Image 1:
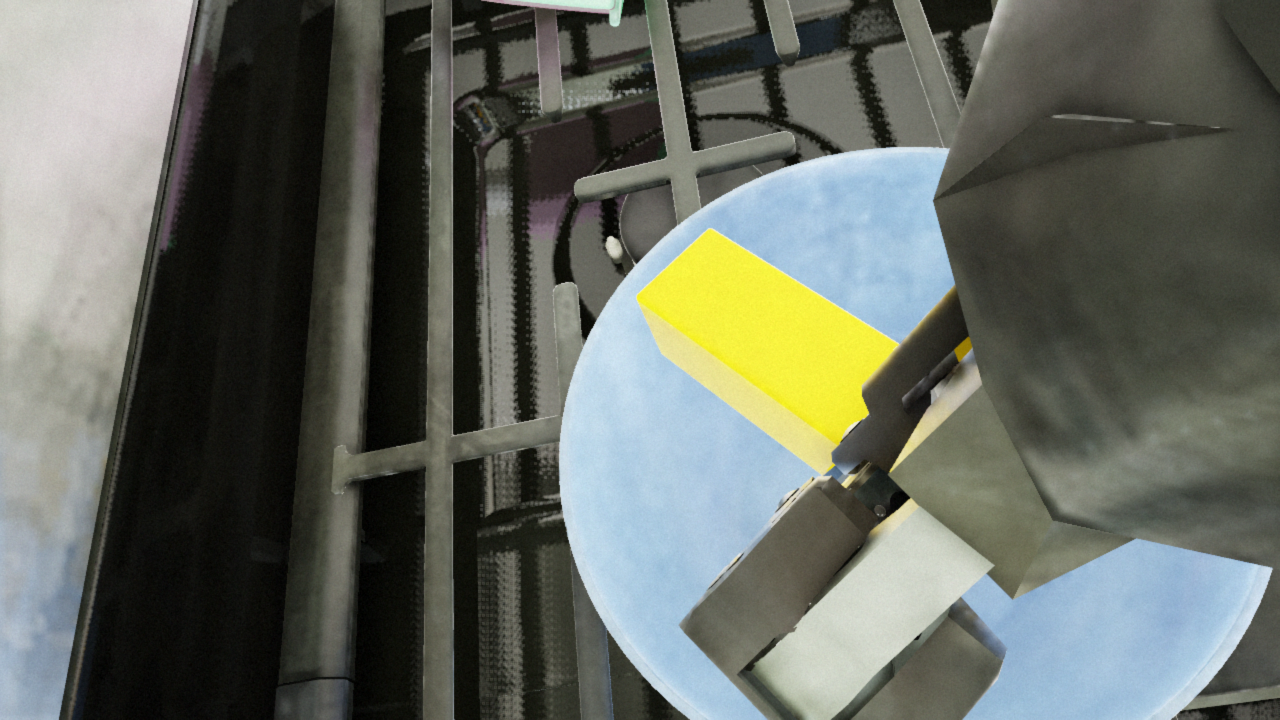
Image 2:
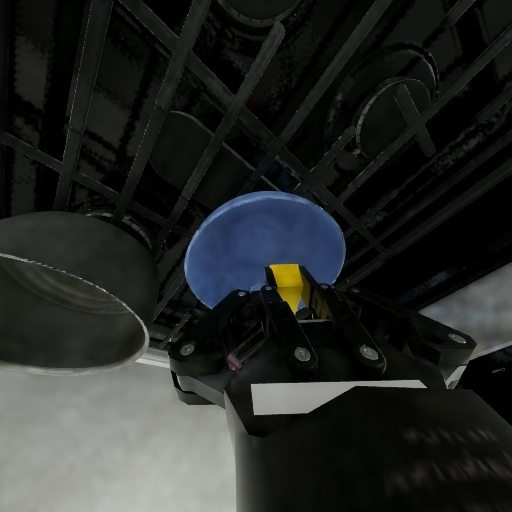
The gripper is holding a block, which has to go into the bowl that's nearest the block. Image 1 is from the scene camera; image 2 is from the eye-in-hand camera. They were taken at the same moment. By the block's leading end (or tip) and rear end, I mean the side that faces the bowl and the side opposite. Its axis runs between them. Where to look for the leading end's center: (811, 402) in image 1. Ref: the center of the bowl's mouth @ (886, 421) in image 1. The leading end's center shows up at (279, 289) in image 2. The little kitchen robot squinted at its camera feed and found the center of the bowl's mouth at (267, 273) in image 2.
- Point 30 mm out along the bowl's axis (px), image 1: (887, 366)
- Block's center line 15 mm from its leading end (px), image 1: (803, 368)
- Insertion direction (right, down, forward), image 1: [0.21, 0.46, 0.86]
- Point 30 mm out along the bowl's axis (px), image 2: (271, 294)
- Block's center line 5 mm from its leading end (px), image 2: (280, 293)
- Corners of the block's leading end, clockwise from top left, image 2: (269, 264), (297, 263), (286, 309), (265, 310)
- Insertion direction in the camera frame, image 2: [-0.09, -0.60, 0.79]
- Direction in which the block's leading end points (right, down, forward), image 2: [-0.06, -0.69, 0.72]
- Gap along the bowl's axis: 13 mm
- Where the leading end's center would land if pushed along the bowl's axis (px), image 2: (277, 281)
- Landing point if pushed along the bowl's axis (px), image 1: (814, 424)
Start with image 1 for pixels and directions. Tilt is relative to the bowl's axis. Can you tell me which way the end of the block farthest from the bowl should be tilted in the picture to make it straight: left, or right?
Right
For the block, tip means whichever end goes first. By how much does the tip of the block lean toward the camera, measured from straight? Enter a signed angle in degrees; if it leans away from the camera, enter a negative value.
5.5°
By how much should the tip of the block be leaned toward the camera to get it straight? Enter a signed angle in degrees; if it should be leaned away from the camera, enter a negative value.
-5.5°
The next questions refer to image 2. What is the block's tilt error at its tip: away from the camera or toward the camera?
The tip is off by 5.8° toward the camera.
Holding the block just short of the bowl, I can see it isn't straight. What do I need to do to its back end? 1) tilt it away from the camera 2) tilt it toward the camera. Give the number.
2
